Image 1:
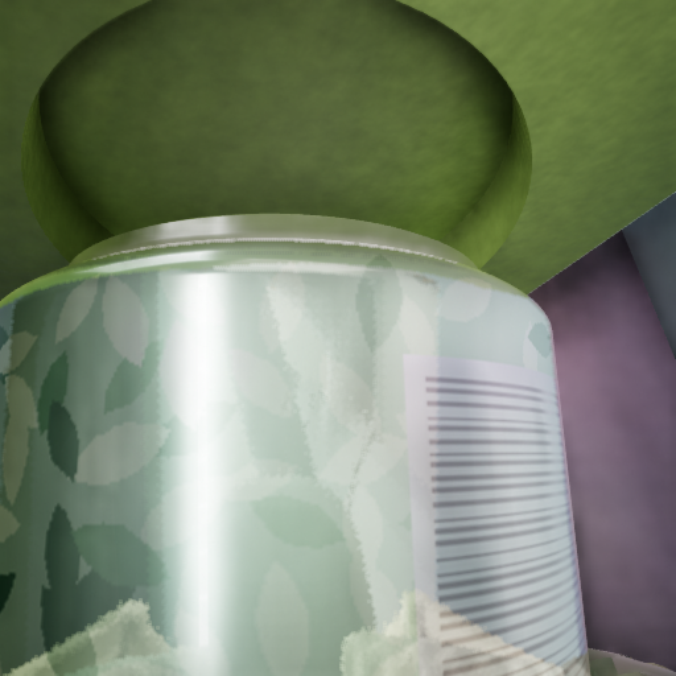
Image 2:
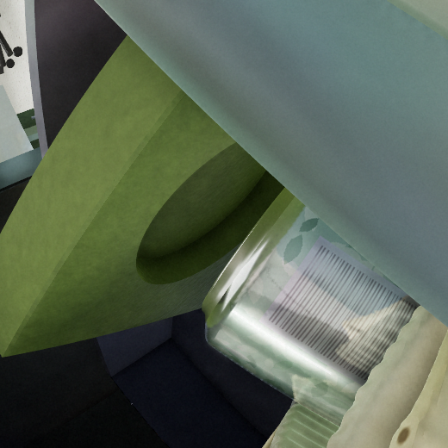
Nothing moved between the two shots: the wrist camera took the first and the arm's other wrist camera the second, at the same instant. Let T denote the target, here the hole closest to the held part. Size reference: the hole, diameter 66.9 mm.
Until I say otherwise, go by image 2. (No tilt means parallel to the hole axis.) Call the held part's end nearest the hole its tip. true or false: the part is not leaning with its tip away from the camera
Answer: true
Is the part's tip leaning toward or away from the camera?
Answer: It's leaning toward the camera.
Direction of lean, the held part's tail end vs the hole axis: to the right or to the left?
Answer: right
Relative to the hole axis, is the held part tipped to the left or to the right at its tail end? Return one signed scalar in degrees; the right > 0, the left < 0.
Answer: 10
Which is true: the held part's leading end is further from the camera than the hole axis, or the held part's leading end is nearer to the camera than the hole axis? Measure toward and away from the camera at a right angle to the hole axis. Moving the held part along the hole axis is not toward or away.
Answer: further
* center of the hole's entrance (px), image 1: (287, 224)
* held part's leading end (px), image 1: (280, 294)
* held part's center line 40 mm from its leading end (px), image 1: (281, 626)
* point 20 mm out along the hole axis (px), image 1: (292, 349)
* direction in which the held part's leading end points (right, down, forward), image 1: [-0.03, -0.97, 0.22]
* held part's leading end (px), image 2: (250, 241)
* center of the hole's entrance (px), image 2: (226, 211)
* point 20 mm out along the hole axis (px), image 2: (270, 257)
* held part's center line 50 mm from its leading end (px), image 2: (385, 331)
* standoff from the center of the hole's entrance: 11.9 mm
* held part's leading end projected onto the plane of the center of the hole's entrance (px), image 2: (225, 214)
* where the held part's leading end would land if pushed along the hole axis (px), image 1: (279, 224)
